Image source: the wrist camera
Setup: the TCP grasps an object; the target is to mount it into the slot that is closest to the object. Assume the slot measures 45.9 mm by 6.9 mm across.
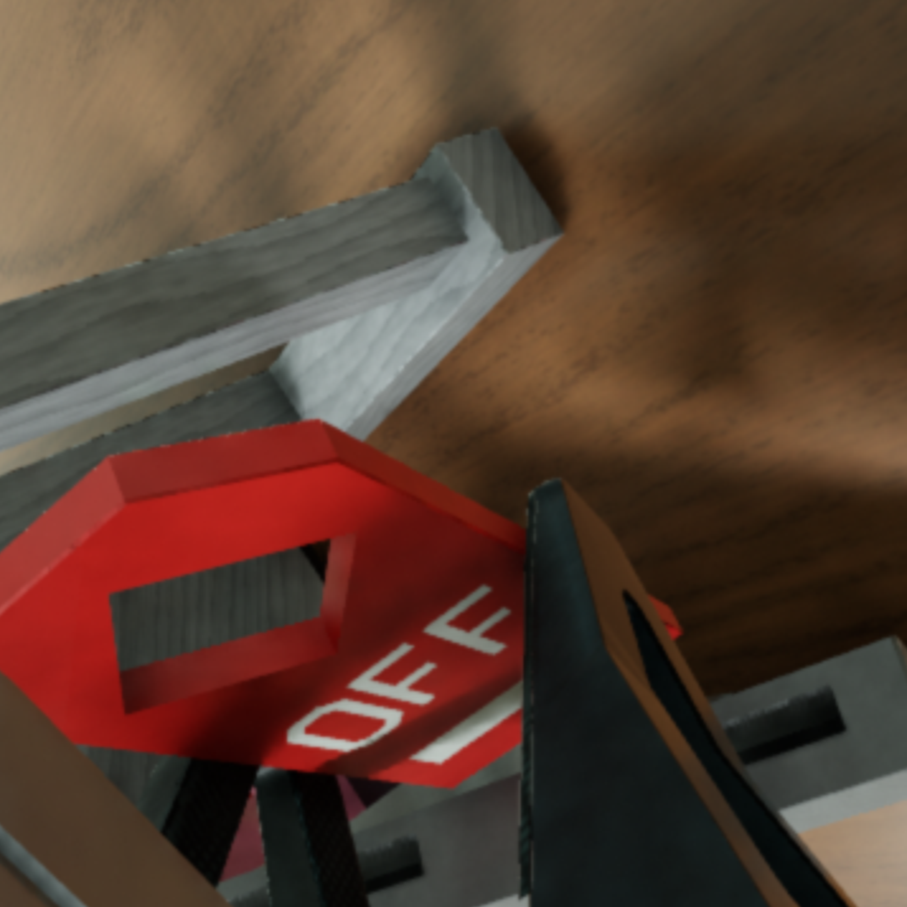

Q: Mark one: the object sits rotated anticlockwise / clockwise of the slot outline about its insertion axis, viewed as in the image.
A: anticlockwise
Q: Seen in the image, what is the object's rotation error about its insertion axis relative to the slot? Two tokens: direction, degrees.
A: anticlockwise 13
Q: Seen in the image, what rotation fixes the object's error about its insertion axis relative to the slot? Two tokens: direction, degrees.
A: clockwise 13
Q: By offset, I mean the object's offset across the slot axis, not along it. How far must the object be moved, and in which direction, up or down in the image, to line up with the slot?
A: 1 mm down
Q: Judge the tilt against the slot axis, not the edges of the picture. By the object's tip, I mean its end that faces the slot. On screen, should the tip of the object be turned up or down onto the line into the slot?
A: down
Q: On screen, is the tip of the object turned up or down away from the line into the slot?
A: up
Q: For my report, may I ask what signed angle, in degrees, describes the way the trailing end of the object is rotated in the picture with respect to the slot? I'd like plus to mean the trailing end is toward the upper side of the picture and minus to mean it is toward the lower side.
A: -3°
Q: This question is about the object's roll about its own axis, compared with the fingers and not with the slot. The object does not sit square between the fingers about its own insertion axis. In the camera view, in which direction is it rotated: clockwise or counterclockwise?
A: Counterclockwise
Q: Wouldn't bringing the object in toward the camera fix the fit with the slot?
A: Yes
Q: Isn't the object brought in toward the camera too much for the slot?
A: No
